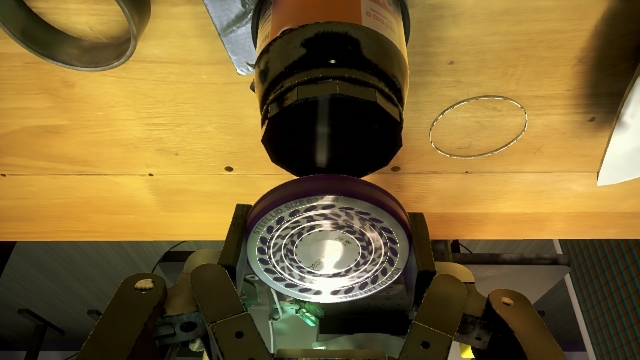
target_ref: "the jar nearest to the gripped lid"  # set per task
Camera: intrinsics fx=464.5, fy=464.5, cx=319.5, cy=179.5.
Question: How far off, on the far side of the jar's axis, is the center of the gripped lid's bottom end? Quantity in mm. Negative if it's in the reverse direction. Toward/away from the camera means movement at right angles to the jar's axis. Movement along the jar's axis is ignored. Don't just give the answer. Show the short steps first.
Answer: Leading end at (327, 236), jar at (332, 143)
Gap along the axis ≈ 37.8 mm
Pushed straight on, it lands at (327, 160)
Its miss has a component of 17.0 px away from the camera
Scale that way ≈ 1.4 px/mm
Offset = 17.0 / 1.4 = 12.1 mm
Final answer: 12.1

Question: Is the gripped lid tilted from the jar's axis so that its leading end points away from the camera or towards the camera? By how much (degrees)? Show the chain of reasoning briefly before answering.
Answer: If it were straight, the gripped lid would be seen about 63° from end-on
It's seen about 48° from end-on
Its rear end leans 63 - 48 = 15° towards the camera, so its leading end points away from the camera
Final answer: Away, 15°

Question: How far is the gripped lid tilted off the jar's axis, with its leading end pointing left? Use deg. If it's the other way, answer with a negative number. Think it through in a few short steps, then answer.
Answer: Leading end at (327, 236)
10 mm back along its center line: (327, 256)
If it were straight, that would be at (327, 260)
The difference has a component of 0.0 px left
At about 2.6 px/mm, that's 0.0 / 2.6 = 0.0 mm
Its rear end leans asin(0.0 / 10) = 0° that way
Final answer: 0

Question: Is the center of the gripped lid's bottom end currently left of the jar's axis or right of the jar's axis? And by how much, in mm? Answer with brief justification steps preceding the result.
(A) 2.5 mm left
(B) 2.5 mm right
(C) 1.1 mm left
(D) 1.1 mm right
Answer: Leading end at (327, 236), jar at (332, 143)
Gap along the axis ≈ 37.8 mm
Pushed straight on, it lands at (327, 160)
Its miss has a component of 5.7 px left
Scale that way ≈ 2.31 px/mm
Offset = 5.7 / 2.31 = 2.5 mm
Final answer: A
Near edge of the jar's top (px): (332, 93)
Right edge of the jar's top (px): (403, 142)
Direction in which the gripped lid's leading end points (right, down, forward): [0.01, -0.65, 0.76]
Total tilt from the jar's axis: 15°
